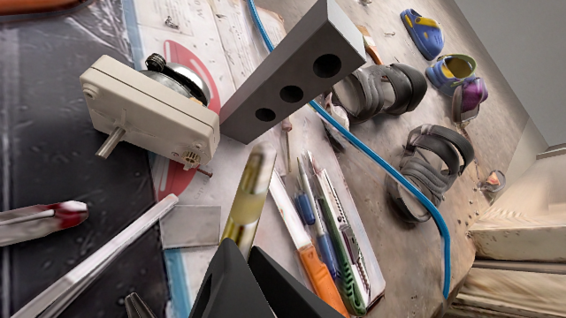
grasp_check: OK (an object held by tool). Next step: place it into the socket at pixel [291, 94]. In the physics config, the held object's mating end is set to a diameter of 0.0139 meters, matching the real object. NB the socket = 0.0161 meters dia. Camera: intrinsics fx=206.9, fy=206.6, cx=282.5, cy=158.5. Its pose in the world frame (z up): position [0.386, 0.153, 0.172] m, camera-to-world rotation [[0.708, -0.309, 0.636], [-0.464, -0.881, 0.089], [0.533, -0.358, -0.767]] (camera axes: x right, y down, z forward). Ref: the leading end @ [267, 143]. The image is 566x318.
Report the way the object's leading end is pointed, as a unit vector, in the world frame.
[0.71, 0.70, 0.09]
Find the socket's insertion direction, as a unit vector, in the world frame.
[0.61, 0.79, 0.00]
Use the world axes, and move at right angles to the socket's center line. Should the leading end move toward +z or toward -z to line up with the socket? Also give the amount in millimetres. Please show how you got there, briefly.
Move to the right ≈ 12.0 mm, along [0.70, -0.54, 0.47]
Move away from the viewer ≈ 6.4 mm, along [0.37, -0.29, -0.88]
z: 12.0 × 0.47 + 6.4 × -0.88 = 0.0 mm
Answer: 0.0 mm
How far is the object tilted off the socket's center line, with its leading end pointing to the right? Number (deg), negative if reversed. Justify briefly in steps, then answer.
Leading end at [267, 143]
30 mm back along its center line: [251, 194]
If it were straight, that would be at [260, 196]
The difference has a component of 9.6 px to the left
At about 2.08 px/mm, that's 9.6 / 2.08 = 4.6 mm
Its rear end leans asin(4.6 / 30) = 9° that way, so its leading end points to the right
Answer: +9
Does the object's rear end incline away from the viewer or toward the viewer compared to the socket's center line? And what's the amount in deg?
away, 1°
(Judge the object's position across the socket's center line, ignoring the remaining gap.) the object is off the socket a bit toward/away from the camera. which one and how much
toward, 6.4 mm
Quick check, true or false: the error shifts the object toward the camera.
True
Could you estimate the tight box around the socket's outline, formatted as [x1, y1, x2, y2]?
[279, 85, 303, 102]
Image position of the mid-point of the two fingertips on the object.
[235, 253]
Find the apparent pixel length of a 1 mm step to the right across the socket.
1.5
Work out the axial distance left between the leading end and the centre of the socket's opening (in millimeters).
43.9 mm
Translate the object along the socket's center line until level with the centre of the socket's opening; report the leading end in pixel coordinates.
[274, 85]
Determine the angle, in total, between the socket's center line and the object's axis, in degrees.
9°
